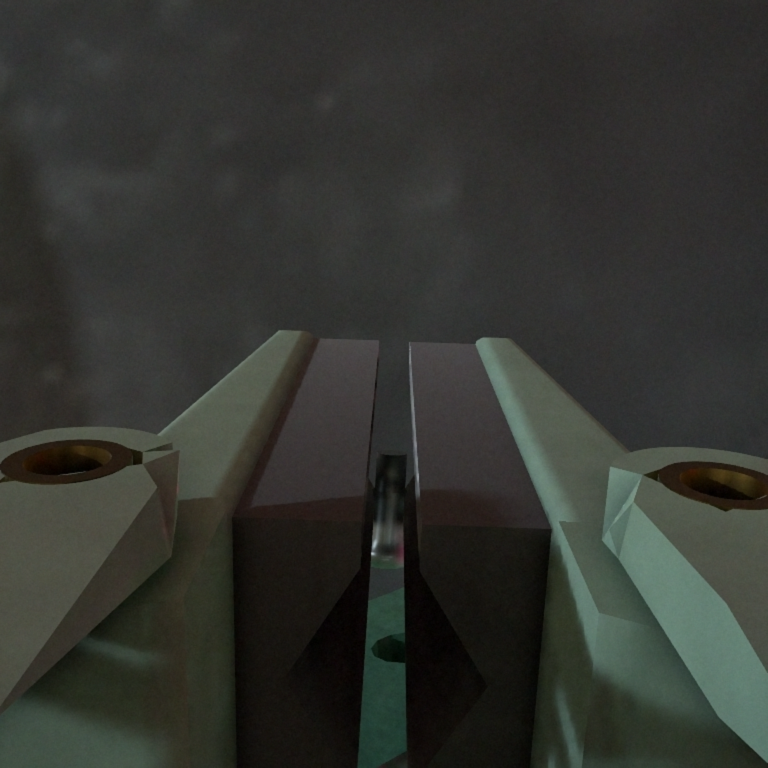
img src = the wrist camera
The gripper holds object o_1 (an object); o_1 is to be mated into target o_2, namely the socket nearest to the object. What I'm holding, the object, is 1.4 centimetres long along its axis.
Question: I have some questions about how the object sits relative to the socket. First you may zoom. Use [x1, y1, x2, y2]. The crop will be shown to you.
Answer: [250, 418, 600, 768]
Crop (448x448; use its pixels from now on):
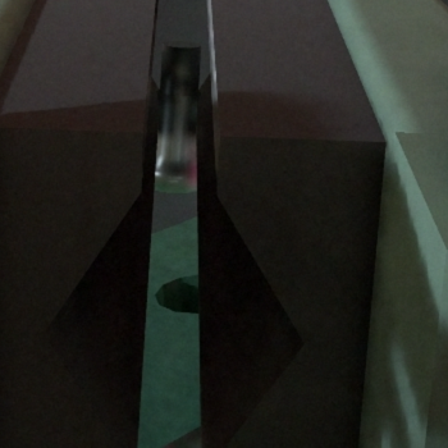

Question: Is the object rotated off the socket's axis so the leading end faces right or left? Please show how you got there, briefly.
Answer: Leading end at (173, 187)
10 mm back along its center line: (179, 81)
If it were straight, that would be at (165, 82)
The difference has a component of 14.1 px right
At about 10.81 px/mm, that's 14.1 / 10.81 = 1.3 mm
Its rear end leans asin(1.3 / 10) = 7° that way, so its leading end points left
Answer: left

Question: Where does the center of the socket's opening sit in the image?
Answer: (199, 293)

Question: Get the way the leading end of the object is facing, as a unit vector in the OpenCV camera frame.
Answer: [-0.05, 0.99, 0.09]

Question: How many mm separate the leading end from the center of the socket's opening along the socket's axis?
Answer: 9.8 mm

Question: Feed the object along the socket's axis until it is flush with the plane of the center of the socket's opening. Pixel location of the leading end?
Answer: (181, 287)
